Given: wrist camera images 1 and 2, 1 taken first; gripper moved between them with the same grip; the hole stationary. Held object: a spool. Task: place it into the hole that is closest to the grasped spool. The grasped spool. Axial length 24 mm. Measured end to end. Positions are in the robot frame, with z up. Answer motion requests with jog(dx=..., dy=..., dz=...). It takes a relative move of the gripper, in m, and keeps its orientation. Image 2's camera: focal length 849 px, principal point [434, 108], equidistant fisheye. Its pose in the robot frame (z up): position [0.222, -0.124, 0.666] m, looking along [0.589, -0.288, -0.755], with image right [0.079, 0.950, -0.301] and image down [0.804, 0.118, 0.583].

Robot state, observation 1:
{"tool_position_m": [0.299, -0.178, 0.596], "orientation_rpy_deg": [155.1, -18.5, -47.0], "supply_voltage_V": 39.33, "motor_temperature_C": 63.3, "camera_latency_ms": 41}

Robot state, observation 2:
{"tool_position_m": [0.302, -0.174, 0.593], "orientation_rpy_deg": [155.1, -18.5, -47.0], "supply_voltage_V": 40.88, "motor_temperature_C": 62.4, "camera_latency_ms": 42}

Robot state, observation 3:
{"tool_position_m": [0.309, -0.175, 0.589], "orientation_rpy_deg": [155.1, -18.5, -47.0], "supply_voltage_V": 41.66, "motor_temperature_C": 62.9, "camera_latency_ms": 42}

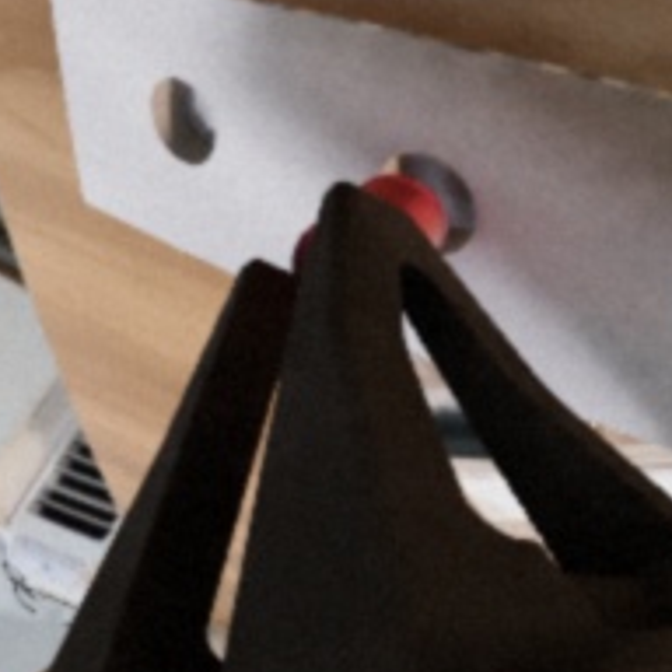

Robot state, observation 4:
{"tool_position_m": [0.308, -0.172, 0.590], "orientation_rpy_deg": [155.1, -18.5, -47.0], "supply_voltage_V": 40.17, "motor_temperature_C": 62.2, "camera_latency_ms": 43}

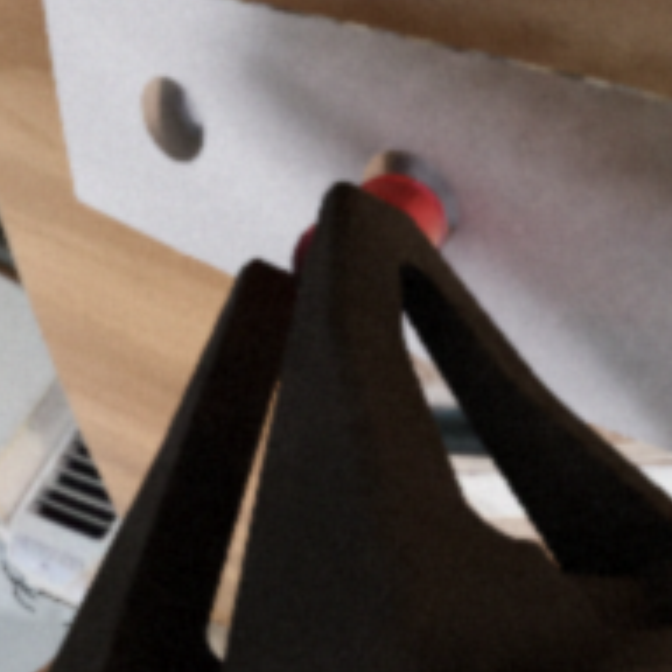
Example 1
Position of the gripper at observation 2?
[0.302, -0.174, 0.593]

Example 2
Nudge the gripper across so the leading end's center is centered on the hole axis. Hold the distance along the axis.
jog(dx=-0.001, dy=-0.001, dz=0.000)

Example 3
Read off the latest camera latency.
43 ms
